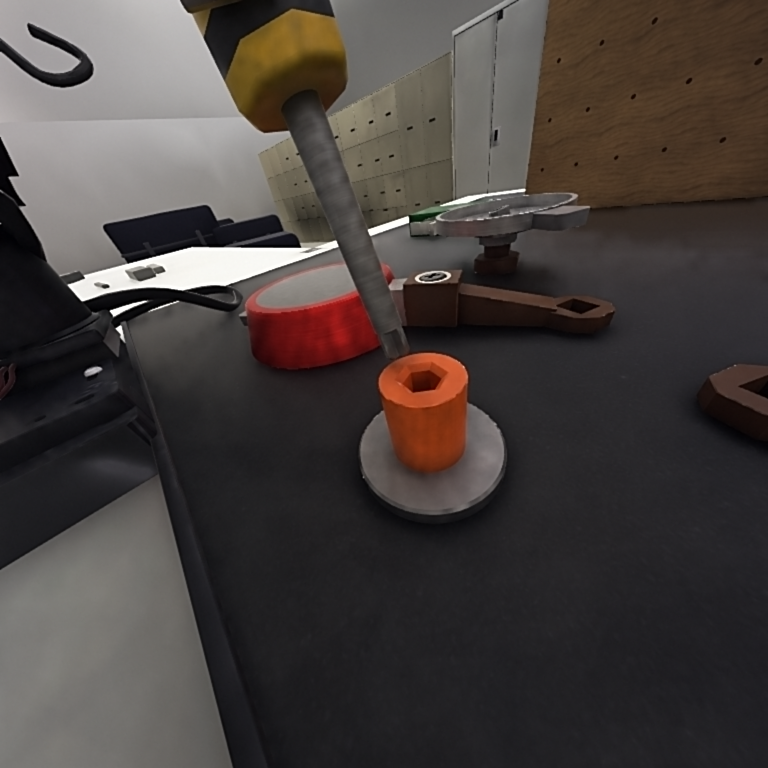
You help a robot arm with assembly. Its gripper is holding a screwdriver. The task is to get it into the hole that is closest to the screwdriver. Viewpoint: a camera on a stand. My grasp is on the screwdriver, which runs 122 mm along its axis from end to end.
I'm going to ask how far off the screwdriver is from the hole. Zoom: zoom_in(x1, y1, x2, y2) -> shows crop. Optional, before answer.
zoom_in(320, 250, 490, 420)
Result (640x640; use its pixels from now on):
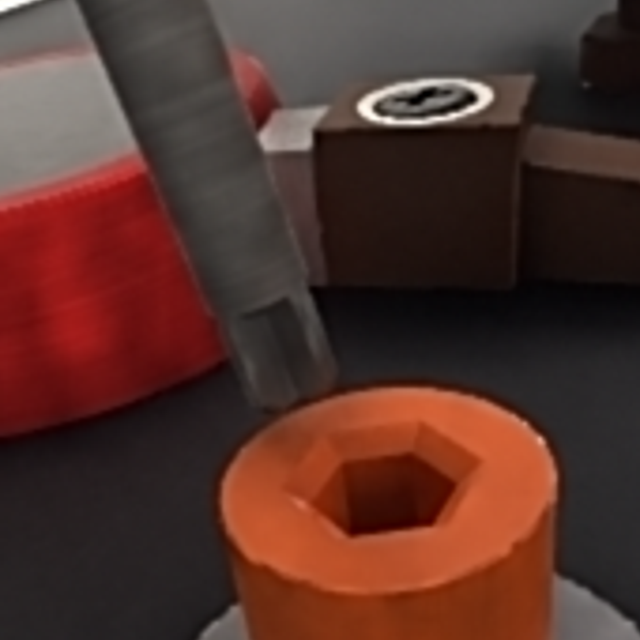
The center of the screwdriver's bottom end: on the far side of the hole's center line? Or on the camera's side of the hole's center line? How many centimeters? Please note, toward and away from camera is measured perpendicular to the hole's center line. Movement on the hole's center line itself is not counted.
0.83 cm to the far side
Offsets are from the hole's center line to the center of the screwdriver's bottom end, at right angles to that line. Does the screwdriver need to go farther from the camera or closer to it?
Closer to the camera, by 8.3 mm.
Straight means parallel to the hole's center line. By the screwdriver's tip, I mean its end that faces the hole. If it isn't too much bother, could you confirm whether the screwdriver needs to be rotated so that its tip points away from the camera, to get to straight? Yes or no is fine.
Yes
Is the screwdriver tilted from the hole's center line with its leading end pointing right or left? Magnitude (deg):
11.6 deg right
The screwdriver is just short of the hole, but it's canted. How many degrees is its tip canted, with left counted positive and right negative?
-11.6°
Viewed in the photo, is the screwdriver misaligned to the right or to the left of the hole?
Left
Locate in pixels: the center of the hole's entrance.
(381,475)
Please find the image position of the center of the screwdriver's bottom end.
(297,392)
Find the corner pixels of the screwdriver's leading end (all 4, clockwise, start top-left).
(254,391), (331,361), (343,393), (261,425)
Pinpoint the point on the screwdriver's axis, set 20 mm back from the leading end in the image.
(212,176)
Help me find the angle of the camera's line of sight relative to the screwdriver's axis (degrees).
66.3
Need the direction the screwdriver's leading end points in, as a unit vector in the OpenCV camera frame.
[0.36, 0.80, 0.47]
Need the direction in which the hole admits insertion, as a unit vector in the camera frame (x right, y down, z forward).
[0.17, 0.78, 0.60]
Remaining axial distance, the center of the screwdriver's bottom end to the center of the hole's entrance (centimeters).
0.42 cm
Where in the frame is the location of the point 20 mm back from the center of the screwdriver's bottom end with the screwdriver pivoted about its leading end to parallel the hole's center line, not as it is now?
(261,171)
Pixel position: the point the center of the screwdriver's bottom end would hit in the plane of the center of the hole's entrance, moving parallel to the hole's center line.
(303,431)
